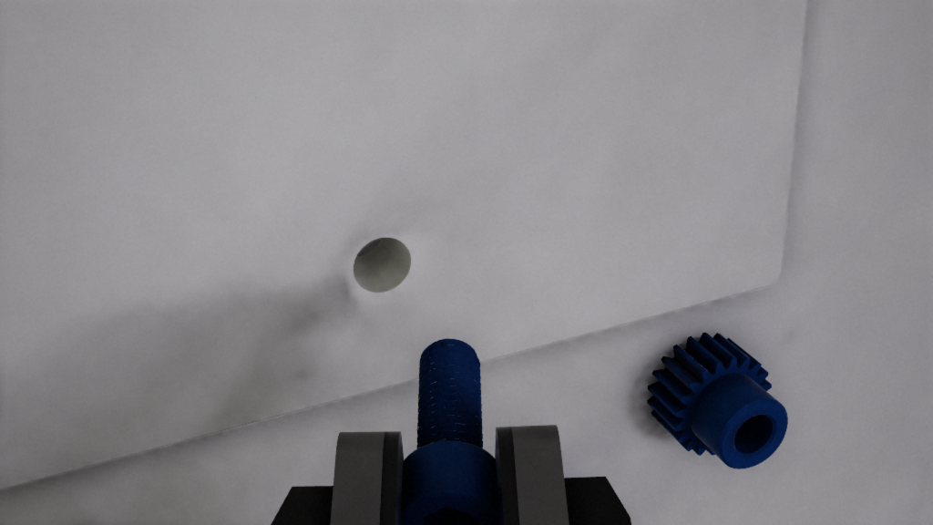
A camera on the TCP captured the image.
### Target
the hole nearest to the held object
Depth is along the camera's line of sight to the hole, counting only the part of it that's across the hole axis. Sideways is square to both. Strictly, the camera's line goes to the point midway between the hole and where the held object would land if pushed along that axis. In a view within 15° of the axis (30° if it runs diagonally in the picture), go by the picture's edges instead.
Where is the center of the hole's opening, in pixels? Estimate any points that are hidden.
[382, 265]
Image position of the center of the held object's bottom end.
[449, 361]
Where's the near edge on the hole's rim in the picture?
[367, 245]
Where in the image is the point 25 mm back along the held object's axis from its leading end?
[450, 510]
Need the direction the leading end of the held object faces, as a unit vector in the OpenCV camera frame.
[-0.01, -0.60, 0.80]
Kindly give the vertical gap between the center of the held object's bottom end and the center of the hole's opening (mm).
27.2 mm
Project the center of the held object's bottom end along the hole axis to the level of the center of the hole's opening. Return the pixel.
[384, 275]
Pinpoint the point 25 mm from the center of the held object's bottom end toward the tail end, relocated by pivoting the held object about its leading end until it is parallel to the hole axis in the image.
[530, 469]
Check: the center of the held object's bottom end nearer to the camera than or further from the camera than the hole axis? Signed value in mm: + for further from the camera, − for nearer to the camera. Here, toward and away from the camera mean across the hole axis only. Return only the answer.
1.5
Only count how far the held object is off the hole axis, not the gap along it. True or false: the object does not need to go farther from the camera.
True
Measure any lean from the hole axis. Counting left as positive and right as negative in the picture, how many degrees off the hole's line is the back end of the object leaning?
24°
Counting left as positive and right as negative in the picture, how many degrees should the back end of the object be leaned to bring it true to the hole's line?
-24°
